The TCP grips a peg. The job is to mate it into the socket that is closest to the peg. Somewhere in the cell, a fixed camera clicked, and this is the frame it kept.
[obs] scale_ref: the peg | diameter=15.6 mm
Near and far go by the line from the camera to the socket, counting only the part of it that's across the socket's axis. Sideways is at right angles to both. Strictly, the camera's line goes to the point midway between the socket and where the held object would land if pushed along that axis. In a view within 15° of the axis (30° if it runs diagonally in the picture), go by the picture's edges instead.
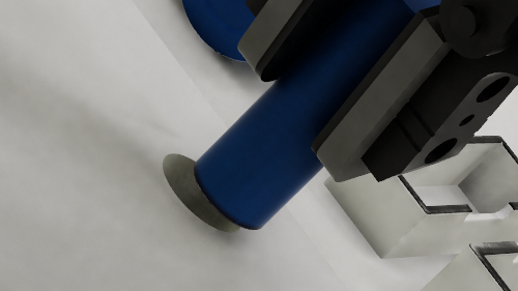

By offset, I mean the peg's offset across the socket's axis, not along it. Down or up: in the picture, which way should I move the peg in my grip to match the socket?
up

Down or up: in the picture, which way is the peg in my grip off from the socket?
down

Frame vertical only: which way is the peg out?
Toward the bottom

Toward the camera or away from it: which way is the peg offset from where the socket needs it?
Toward

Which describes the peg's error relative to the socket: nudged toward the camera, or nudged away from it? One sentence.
It's nudged toward the camera.

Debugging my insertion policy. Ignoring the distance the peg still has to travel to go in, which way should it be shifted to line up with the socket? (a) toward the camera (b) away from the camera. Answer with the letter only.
b
